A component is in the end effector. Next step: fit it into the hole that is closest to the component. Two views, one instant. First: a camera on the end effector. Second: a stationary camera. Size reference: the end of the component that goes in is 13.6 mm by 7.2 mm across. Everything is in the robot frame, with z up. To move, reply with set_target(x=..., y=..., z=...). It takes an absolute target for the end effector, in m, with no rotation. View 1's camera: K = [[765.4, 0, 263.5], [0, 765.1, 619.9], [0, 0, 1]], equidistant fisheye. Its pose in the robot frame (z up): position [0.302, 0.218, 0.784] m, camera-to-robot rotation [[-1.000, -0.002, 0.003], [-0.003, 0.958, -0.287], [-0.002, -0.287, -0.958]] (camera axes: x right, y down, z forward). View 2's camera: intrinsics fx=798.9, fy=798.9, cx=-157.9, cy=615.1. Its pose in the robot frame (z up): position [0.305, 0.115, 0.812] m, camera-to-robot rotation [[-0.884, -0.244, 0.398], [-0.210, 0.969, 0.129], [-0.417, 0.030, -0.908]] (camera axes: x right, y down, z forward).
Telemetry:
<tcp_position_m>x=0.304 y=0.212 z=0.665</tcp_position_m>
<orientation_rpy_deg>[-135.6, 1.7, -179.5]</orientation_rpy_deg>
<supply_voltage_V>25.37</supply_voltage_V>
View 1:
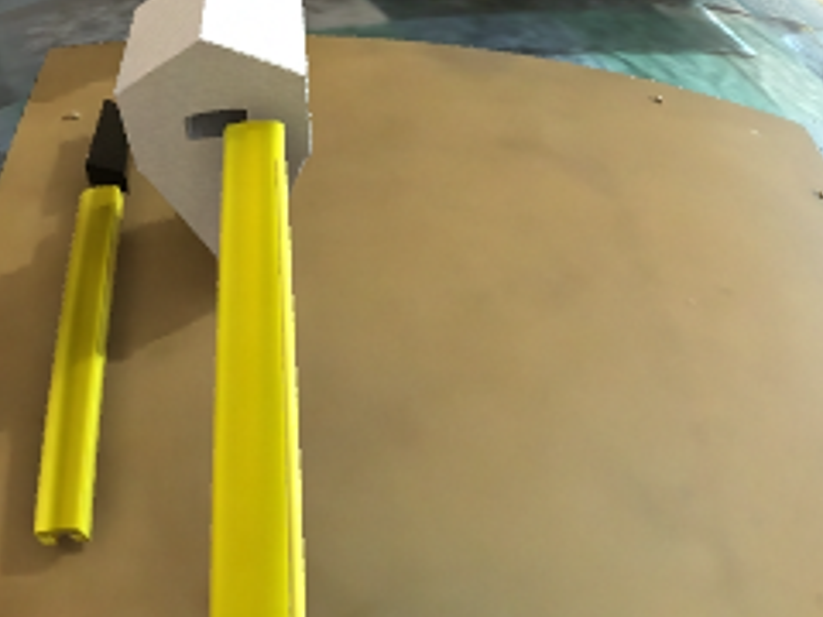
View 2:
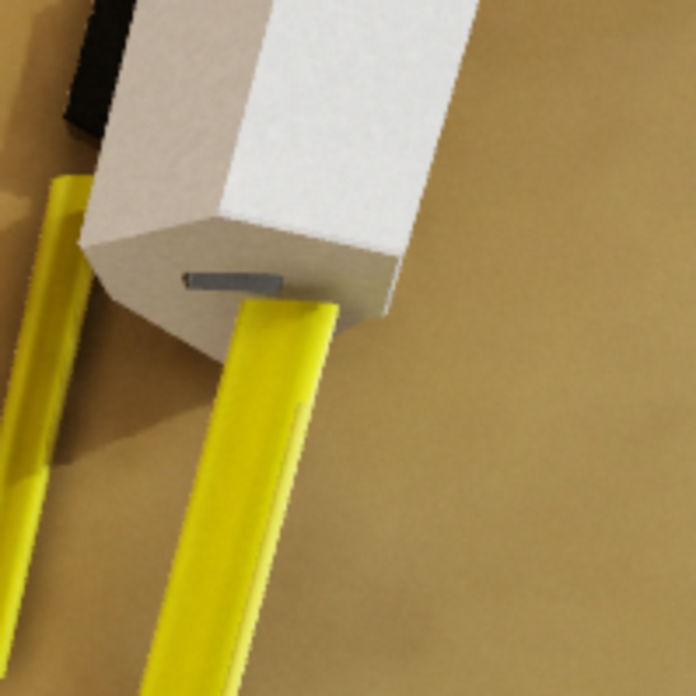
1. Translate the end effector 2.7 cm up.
set_target(x=0.304, y=0.212, z=0.692)
